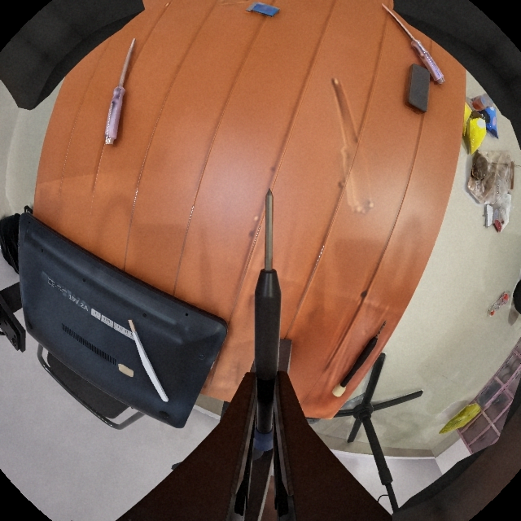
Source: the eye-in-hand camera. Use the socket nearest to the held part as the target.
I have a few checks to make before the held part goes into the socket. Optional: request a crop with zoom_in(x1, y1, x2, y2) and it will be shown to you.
zoom_in(220, 390, 320, 490)
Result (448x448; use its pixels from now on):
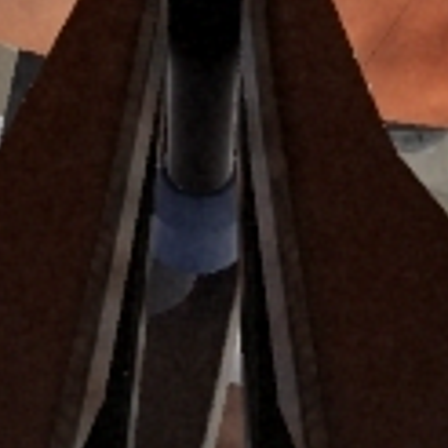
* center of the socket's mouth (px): (139, 270)
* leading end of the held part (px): (197, 240)
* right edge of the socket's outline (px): (196, 269)
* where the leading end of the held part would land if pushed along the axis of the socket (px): (196, 255)
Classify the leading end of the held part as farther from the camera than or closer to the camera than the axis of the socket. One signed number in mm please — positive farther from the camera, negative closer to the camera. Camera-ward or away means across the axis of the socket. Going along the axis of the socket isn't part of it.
2.2
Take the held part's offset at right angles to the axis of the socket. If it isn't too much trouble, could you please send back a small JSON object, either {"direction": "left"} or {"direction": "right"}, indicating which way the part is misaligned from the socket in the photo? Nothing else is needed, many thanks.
{"direction": "right"}
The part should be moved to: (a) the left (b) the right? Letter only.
a
